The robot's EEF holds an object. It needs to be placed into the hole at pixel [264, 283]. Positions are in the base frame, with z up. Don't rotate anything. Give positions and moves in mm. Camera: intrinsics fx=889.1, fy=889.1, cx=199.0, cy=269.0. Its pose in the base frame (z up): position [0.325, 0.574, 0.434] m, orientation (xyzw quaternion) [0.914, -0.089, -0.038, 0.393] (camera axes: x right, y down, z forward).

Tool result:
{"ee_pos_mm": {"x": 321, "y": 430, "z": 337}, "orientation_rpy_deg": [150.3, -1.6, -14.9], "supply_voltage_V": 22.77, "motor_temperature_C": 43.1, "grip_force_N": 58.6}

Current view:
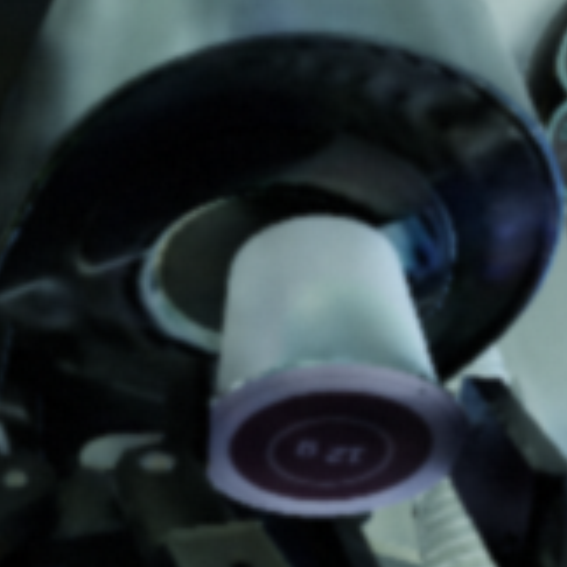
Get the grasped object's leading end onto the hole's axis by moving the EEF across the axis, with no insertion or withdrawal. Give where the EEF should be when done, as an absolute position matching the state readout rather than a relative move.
{"x": 310, "y": 425, "z": 337}

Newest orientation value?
[150.3, -1.6, -14.9]
